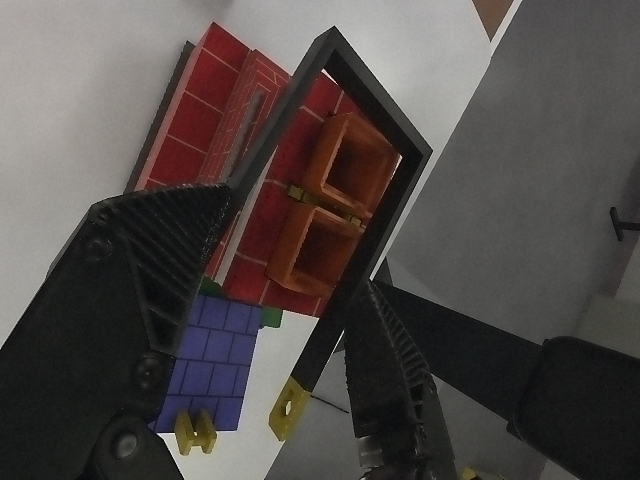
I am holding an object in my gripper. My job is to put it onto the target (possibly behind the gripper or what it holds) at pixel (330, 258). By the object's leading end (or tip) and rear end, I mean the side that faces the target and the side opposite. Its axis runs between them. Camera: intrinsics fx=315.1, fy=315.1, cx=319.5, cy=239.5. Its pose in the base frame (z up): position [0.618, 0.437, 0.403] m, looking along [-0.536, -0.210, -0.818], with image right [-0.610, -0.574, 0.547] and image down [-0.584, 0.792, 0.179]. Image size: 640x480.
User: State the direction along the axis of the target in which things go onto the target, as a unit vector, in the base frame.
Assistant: [0.00, 0.00, -1.00]
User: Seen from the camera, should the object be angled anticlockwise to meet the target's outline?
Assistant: Yes
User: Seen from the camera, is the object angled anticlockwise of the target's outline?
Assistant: No
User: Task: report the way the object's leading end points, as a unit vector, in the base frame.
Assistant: [-0.01, 0.02, -1.00]
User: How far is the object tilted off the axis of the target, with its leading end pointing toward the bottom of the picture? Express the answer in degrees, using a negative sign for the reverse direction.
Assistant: +1
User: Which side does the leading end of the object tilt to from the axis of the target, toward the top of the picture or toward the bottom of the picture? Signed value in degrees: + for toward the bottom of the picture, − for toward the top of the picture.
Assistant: +1
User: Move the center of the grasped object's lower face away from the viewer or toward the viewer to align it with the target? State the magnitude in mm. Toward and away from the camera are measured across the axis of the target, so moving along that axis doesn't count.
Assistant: 27 mm away
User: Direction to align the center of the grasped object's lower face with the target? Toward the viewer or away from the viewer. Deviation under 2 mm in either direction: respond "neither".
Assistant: away
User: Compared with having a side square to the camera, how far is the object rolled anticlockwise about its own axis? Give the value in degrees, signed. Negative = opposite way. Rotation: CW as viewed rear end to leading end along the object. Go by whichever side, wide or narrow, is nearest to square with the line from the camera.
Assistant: -10
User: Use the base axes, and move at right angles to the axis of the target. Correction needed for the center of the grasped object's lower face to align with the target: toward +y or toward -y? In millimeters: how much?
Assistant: 9 mm -y
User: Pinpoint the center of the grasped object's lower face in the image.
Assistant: (292, 244)
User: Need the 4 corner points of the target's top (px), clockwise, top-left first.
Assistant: (313, 202), (373, 232), (345, 305), (280, 287)
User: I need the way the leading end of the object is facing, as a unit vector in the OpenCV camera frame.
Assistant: [-0.55, -0.16, 0.82]
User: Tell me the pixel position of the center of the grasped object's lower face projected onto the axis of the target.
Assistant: (337, 260)
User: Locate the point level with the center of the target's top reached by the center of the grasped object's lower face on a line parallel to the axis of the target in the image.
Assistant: (286, 242)
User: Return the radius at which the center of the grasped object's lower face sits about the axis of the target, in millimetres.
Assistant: 27
